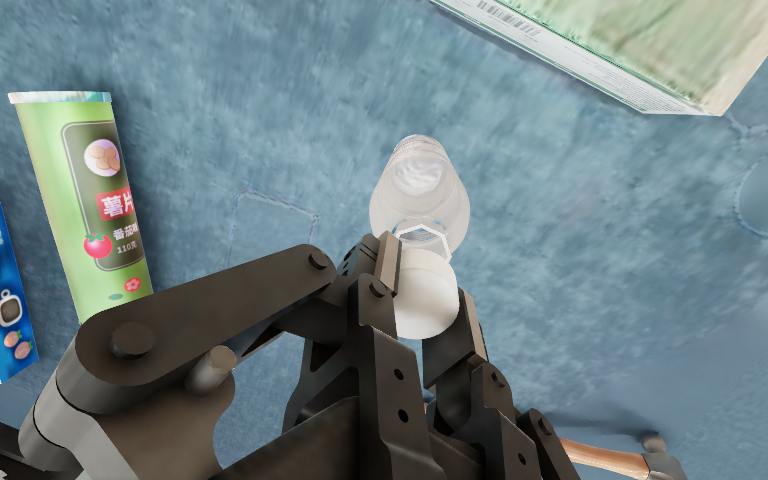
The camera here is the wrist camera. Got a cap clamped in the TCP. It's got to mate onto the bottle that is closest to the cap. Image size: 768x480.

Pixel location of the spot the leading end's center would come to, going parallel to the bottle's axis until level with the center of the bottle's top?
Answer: (415, 273)
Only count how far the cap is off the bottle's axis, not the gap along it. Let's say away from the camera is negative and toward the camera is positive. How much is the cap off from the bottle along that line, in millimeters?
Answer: -7.8 mm
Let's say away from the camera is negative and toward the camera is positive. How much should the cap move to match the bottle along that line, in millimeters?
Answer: +7.8 mm
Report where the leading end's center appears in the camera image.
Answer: (415, 284)
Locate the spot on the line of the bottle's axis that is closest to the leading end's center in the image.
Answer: (419, 264)
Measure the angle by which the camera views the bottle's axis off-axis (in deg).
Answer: 21.1
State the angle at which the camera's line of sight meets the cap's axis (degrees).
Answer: 33.4
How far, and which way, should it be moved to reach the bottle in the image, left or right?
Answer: 1.6 mm right
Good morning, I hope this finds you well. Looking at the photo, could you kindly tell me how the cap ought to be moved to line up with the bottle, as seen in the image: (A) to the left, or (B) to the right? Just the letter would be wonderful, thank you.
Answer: B
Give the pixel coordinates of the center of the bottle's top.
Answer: (419, 254)
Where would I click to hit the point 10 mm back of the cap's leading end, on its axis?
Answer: (414, 300)
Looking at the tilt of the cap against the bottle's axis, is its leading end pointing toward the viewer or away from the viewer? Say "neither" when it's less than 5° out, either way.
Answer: Toward
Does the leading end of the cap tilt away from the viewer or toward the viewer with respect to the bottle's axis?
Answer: Toward
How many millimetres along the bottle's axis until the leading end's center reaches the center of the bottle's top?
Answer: 10.4 mm
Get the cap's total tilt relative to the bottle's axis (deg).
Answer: 8.2
